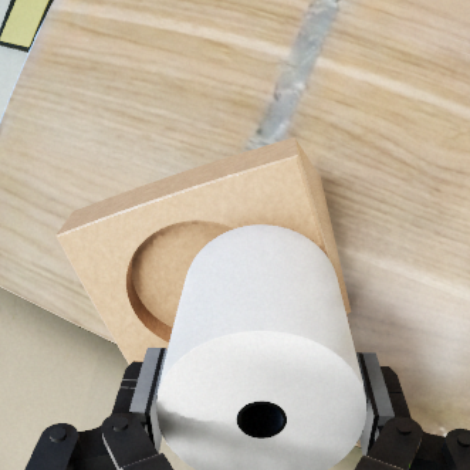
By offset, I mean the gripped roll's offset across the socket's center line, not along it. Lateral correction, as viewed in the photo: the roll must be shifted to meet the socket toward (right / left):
Left

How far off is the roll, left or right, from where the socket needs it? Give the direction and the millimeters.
28 mm right

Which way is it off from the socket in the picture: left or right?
Right

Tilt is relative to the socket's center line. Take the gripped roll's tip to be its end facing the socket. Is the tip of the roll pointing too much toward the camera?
No
